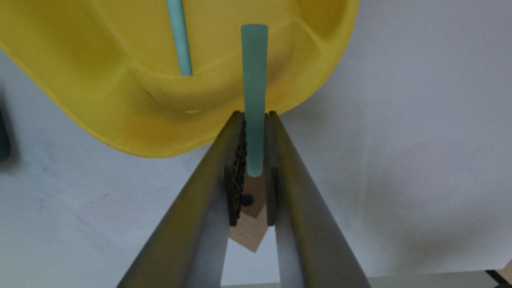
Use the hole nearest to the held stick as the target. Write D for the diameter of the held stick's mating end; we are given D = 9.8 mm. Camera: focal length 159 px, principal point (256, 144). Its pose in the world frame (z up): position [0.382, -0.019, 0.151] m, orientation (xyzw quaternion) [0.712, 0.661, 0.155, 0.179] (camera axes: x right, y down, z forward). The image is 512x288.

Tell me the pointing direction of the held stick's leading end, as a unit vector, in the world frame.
[1.00, -0.08, -0.04]
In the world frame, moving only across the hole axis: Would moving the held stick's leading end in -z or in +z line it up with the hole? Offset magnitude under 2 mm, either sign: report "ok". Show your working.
Move right ≈ -5.8 mm, along [0.09, 0.99, -0.05]
Move away from the camera ≈ 7.7 mm, along [0.00, -0.05, -1.00]
z: -5.8 × -0.05 + 7.7 × -1.0 = -7.4 mm
Answer: -z
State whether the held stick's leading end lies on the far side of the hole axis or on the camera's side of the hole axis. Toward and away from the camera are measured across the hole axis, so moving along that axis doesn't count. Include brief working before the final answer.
Leading end at (254, 172), hole at (246, 200)
Gap along the axis ≈ 31.6 mm
Pushed straight in, it lands at (254, 208)
Its miss has a component of 8.4 px towards the camera
Scale that way ≈ 1.09 px/mm
Offset = 8.4 / 1.09 = 7.7 mm
Answer: Camera's side
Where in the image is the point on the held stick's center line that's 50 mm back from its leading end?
(254, 87)
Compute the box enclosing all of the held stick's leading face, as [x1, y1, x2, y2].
[247, 167, 262, 177]
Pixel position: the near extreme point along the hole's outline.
(246, 205)
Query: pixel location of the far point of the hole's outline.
(246, 194)
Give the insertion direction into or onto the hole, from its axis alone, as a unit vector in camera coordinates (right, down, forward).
[-0.01, 0.89, 0.46]
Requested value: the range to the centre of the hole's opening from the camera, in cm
12.6 cm
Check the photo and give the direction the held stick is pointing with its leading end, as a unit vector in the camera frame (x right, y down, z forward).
[0.00, 0.87, 0.49]
